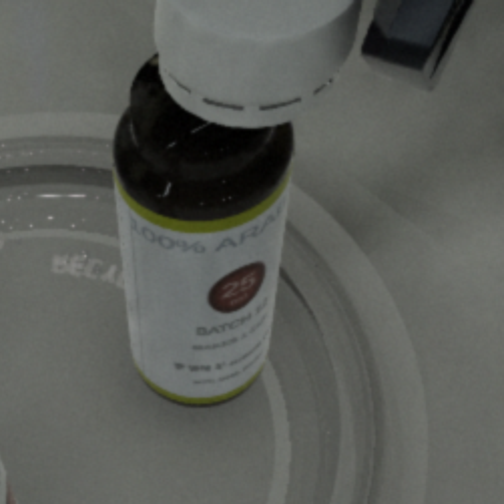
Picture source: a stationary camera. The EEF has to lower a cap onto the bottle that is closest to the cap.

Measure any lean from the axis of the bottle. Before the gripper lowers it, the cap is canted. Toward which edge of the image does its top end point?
Right
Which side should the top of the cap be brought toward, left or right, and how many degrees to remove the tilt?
Left, 3.1°
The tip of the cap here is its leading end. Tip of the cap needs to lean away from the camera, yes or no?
Yes
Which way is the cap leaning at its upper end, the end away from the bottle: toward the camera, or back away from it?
Back away from it
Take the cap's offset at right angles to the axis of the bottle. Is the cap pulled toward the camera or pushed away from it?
pulled
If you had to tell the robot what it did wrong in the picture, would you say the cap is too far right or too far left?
I'd say it's too far right.
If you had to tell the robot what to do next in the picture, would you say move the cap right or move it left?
I'd say move it left.
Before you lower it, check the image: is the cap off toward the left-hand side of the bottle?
No
